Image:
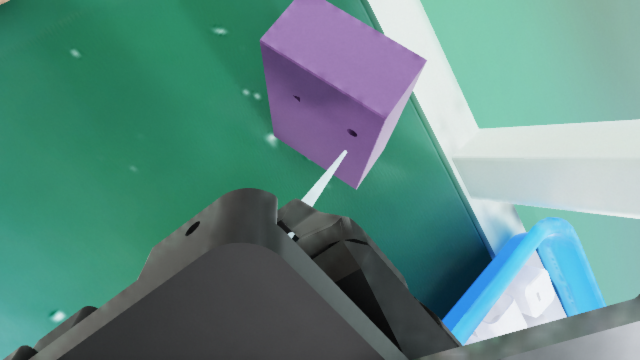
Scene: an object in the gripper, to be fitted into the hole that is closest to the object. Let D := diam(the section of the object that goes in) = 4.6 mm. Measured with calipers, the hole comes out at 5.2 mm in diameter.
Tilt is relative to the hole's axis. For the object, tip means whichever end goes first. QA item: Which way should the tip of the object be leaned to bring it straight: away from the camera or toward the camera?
The tip should be leaned 10° toward the camera.

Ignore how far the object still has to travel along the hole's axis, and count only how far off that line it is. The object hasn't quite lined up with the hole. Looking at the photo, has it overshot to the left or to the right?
It has overshot to the right.

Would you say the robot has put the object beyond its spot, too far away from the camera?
No
